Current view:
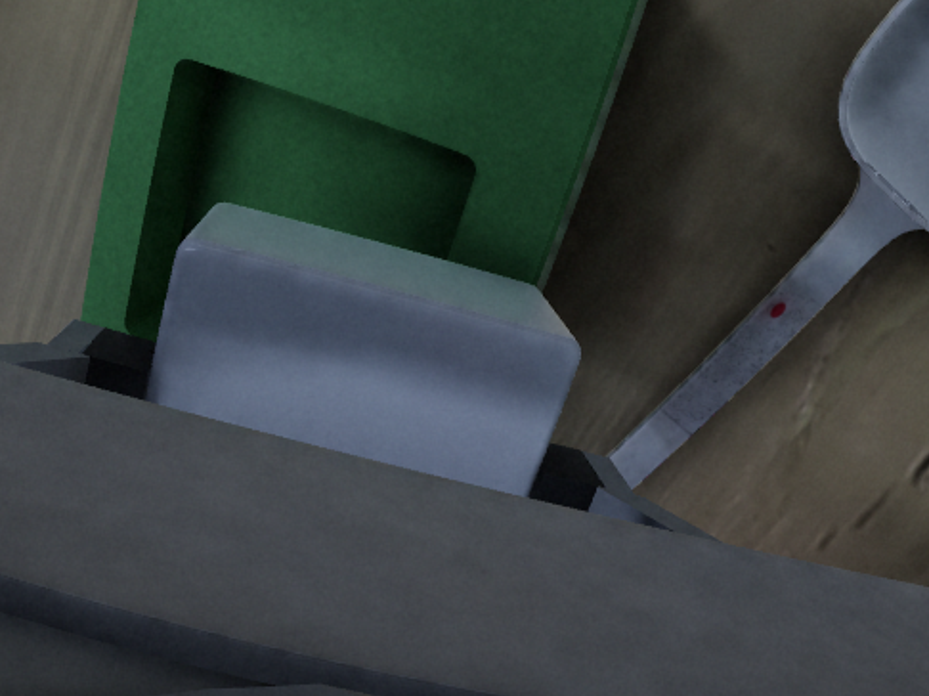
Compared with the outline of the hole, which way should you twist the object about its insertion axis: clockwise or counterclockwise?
Twist it clockwise.
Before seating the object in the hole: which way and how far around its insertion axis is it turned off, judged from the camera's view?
counterclockwise 1.7°
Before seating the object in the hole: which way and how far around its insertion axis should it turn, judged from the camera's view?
clockwise 1.7°
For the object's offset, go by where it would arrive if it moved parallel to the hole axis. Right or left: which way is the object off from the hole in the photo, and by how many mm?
Right, 16.0 mm
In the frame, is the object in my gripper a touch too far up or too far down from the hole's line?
down
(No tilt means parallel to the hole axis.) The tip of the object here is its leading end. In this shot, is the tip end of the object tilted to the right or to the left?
It's tilted to the left.
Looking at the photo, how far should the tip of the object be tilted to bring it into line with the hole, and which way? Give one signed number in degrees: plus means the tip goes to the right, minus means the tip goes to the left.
19.4°
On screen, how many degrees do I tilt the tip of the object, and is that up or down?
3.6°, up
